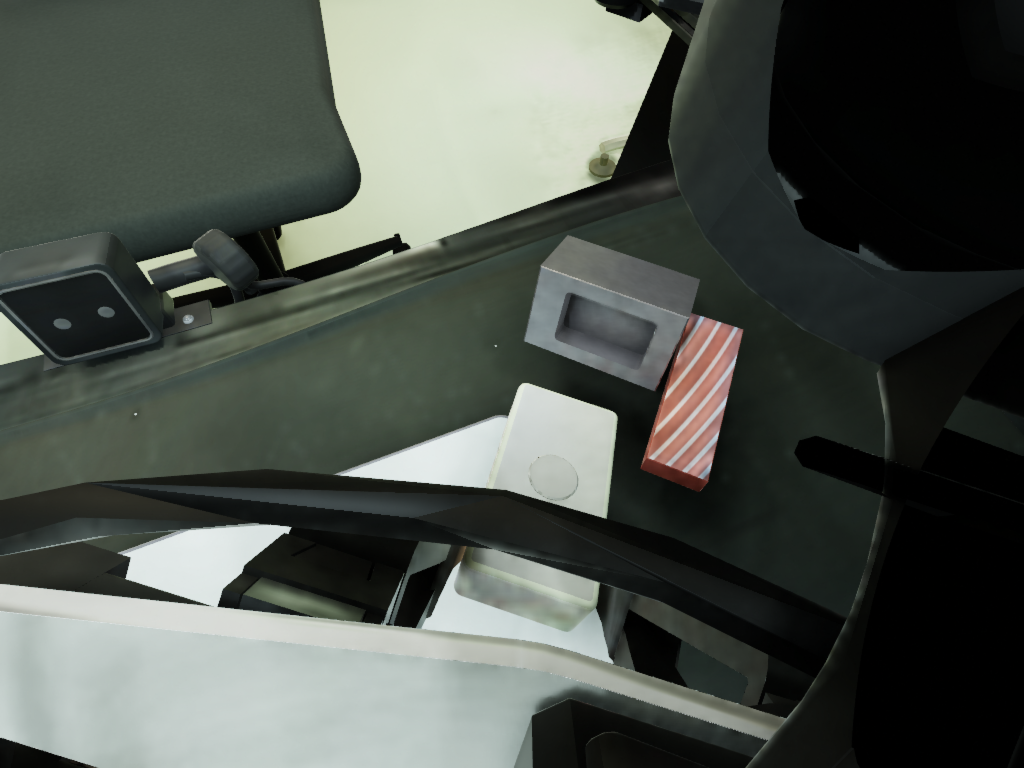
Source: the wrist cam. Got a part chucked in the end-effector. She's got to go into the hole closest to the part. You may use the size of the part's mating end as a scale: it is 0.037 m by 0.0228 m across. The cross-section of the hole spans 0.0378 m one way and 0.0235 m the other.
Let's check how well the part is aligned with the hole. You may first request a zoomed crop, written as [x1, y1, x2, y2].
[320, 260, 800, 740]
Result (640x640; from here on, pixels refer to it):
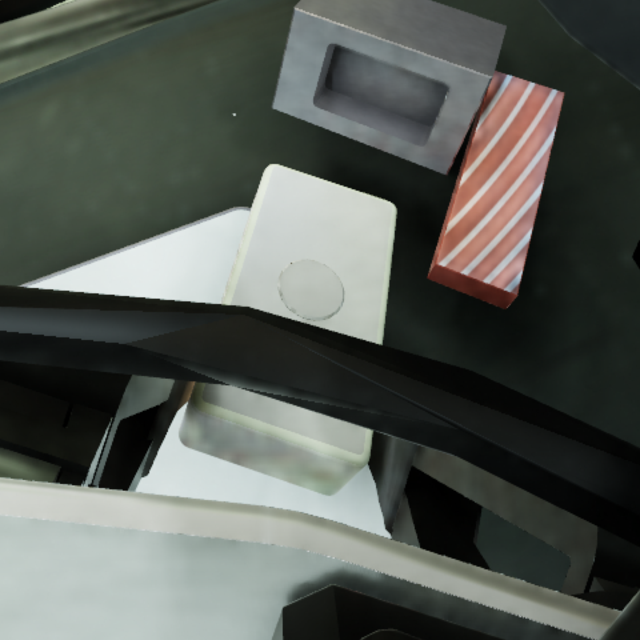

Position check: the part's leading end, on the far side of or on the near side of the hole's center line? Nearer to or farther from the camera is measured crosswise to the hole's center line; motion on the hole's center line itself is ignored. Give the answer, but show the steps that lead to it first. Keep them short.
Leading end at (323, 205), hole at (377, 95)
Gap along the axis ≈ 37.4 mm
Pushed straight in, it lands at (359, 135)
Its miss has a component of 44.0 px to the far side
Scale that way ≈ 2.71 px/mm
Offset = 44.0 / 2.71 = 16.2 mm
Final answer: far side

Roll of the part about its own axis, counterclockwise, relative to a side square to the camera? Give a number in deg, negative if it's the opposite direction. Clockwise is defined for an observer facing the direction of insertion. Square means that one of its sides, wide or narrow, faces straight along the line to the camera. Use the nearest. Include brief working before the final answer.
Across its leading end, its midline runs from (262, 184) to (383, 225)
Square to the camera, that would run from (261, 190) to (386, 220)
So it's rolled about 8° clockwise
Final answer: -8

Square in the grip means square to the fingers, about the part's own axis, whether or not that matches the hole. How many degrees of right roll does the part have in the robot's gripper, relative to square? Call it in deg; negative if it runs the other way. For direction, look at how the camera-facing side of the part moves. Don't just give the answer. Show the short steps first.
Across its leading end, its midline runs from (262, 184) to (383, 225)
Square in the fingers, that would run from (262, 184) to (383, 225)
So it's rolled about 0°
Final answer: 0

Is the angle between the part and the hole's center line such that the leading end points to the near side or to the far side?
near side

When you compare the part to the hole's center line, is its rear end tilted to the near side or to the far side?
far side

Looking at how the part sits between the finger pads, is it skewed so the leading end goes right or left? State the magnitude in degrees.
right, 1°

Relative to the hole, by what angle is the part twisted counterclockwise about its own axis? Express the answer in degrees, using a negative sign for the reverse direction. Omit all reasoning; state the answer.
-5

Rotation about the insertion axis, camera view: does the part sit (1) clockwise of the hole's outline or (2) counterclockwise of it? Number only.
1

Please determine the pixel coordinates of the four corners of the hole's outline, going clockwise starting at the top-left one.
(328, 41), (451, 85), (424, 148), (311, 105)

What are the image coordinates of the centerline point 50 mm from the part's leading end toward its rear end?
(284, 365)

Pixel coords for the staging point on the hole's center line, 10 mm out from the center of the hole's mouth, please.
(369, 112)

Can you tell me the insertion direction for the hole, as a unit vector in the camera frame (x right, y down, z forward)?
[0.38, -0.55, 0.75]
